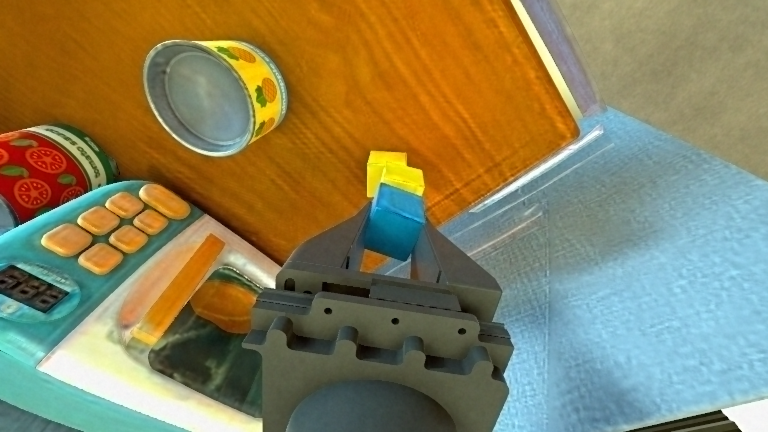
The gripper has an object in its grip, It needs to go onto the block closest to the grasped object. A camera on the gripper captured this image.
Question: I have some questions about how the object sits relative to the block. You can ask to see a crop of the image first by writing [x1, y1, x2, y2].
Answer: [340, 160, 450, 270]
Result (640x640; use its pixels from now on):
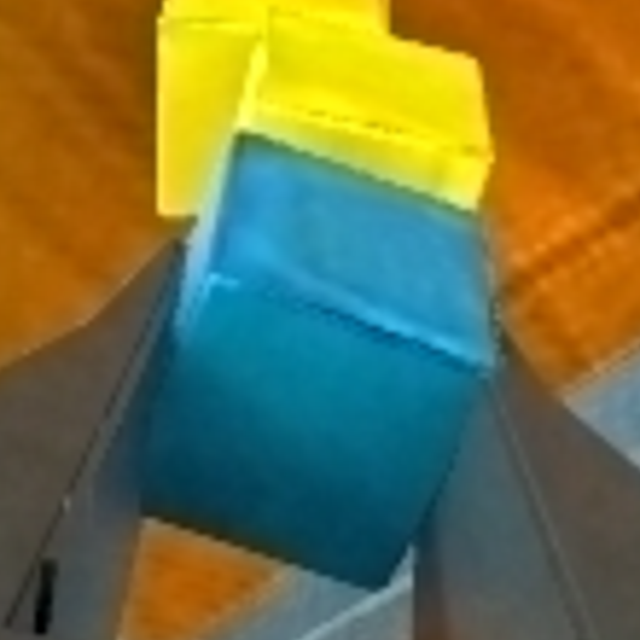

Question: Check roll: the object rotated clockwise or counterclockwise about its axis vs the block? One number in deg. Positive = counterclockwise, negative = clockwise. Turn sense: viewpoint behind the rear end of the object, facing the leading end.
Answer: -8

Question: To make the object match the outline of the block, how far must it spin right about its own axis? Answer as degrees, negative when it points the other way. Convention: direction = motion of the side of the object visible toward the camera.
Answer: -8

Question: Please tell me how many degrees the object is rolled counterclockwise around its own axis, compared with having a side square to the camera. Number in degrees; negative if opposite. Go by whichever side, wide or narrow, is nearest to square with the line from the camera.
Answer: -17

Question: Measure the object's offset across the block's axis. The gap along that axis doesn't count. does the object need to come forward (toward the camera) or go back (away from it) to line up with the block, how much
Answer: back, 3.0 mm

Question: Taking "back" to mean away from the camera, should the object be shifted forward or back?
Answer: back

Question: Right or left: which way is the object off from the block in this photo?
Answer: It's off to the left.

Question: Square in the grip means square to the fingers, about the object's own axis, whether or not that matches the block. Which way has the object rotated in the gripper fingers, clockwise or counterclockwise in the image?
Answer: Clockwise

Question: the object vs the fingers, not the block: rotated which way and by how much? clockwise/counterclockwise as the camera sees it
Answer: clockwise, 12°
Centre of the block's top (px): (338, 244)
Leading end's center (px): (314, 281)
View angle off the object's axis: 31°
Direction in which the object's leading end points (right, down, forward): [0.07, -0.54, 0.84]
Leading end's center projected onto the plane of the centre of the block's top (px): (318, 220)
